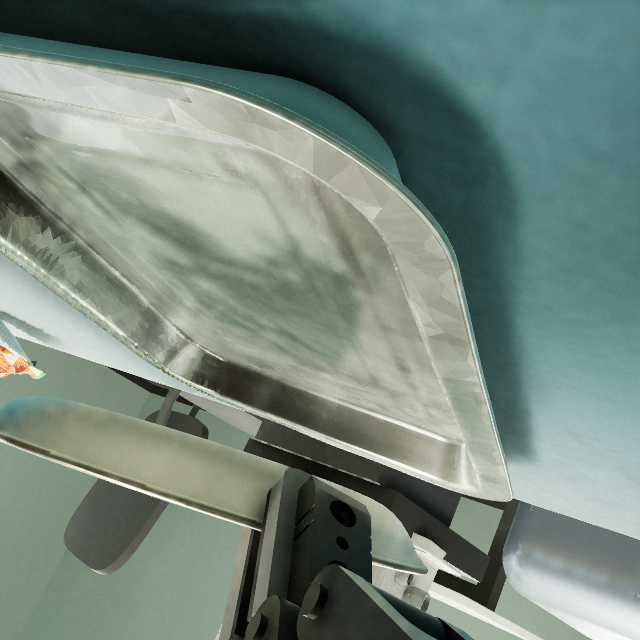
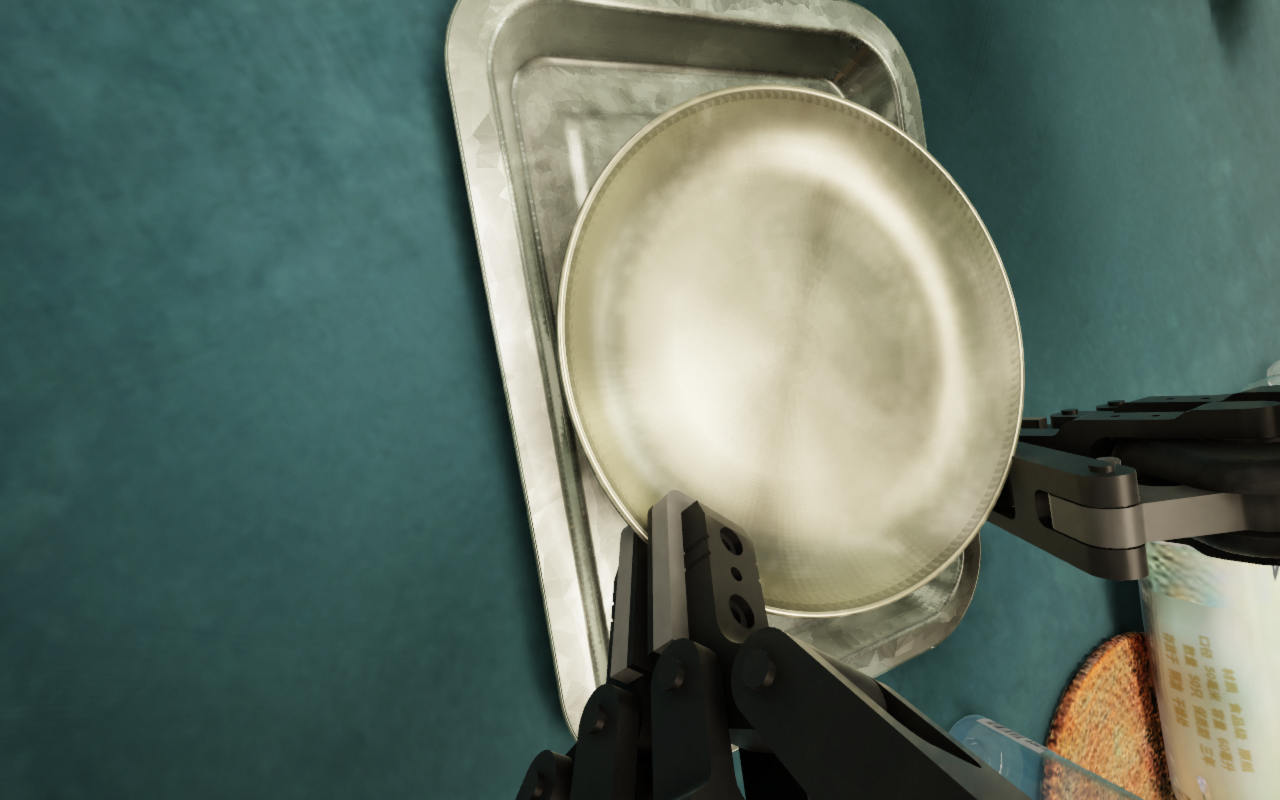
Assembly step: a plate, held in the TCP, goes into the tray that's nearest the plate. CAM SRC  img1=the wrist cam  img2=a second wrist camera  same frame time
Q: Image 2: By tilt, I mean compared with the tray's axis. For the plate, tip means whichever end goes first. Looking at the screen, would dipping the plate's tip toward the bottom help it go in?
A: No
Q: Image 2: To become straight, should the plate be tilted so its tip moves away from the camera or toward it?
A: It should be tilted so its tip moves toward the camera.
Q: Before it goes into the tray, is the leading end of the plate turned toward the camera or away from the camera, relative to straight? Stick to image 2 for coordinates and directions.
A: away
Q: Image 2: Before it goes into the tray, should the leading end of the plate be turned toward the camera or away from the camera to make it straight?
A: toward
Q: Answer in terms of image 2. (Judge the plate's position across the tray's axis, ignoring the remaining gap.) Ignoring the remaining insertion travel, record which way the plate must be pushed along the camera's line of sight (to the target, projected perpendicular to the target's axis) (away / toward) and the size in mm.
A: Away, 17.6 mm
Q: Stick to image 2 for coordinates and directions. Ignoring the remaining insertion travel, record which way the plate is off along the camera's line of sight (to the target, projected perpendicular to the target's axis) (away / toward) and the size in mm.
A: Toward, 17.6 mm
